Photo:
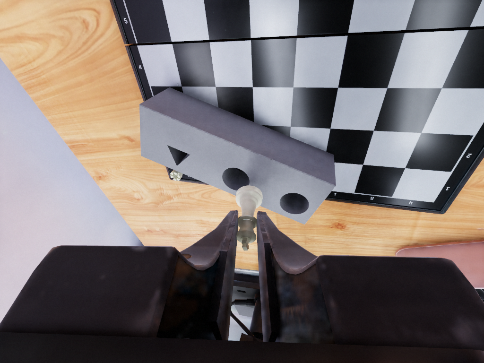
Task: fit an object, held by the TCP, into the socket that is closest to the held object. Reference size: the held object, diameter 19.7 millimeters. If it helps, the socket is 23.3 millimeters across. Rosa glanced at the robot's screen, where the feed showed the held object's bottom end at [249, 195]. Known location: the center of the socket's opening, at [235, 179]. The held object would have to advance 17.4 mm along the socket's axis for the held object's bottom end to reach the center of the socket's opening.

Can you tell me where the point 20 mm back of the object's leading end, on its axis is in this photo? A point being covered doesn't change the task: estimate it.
[247, 215]

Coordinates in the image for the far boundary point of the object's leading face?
[245, 204]

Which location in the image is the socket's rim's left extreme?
[222, 173]

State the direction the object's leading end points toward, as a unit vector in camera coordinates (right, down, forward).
[0.08, -0.63, 0.77]

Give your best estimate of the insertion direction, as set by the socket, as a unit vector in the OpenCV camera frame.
[0.27, -0.60, 0.75]

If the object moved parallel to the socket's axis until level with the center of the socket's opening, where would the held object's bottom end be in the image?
[254, 181]

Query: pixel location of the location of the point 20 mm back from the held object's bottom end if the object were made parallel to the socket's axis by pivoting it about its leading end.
[241, 214]

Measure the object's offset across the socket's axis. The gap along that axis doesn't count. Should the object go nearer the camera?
No

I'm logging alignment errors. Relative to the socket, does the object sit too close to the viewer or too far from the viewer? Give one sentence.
It sits too close to the viewer.

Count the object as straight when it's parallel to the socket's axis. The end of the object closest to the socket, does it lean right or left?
It leans left.

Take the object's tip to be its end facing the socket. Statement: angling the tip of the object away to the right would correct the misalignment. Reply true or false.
true

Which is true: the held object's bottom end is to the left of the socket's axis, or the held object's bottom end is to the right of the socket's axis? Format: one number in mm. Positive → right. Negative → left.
15

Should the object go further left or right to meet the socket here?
left

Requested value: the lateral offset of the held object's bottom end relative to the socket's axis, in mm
16
